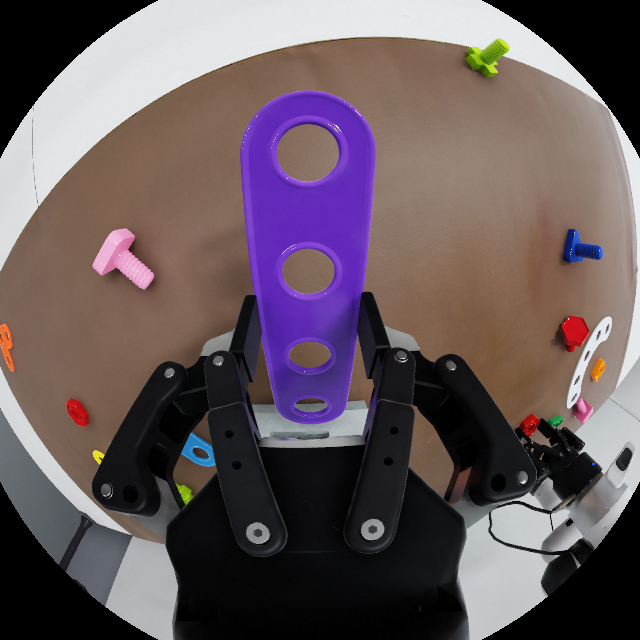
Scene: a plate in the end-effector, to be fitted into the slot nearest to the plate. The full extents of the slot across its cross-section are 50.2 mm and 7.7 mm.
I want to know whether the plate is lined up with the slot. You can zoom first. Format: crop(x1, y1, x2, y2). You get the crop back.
crop(160, 200, 490, 530)
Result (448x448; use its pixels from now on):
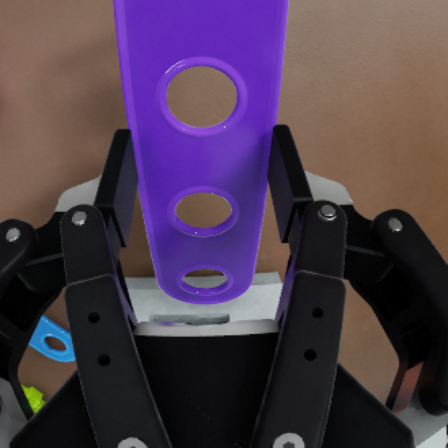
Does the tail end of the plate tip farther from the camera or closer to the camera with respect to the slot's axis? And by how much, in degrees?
4° farther
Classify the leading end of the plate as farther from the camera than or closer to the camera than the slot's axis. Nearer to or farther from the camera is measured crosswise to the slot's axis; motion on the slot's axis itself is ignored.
Farther
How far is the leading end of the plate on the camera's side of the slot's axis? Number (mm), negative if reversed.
-5.5
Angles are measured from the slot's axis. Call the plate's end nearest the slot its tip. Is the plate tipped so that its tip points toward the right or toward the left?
Its tip points toward the left.
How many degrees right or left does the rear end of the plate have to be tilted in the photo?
2° left.
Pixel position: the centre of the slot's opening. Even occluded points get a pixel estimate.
(189, 320)
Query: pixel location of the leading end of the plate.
(205, 302)
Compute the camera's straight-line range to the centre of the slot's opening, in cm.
21.3 cm
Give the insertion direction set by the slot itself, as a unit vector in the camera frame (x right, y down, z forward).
[0.00, 0.75, 0.66]
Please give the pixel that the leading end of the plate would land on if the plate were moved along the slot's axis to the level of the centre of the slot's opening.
(206, 309)
